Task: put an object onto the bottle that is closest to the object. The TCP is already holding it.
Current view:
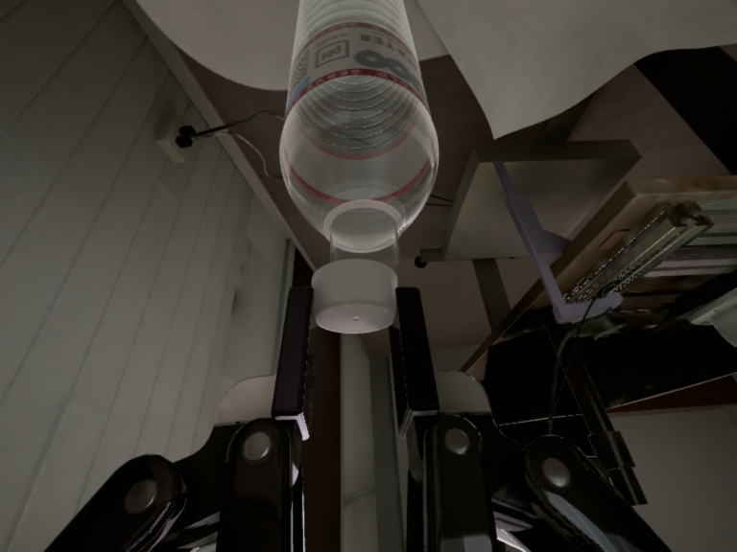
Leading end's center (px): (354, 282)
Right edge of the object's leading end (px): (397, 280)
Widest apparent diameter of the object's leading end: 86 px
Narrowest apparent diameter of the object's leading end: 41 px
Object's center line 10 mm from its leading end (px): (355, 310)
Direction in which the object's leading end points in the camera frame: [-0.04, -0.87, 0.50]
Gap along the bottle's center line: 21.2 mm
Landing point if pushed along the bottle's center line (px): (353, 230)
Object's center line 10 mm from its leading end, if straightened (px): (355, 310)
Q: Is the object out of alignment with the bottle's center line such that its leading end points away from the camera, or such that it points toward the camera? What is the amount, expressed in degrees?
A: 1 deg toward
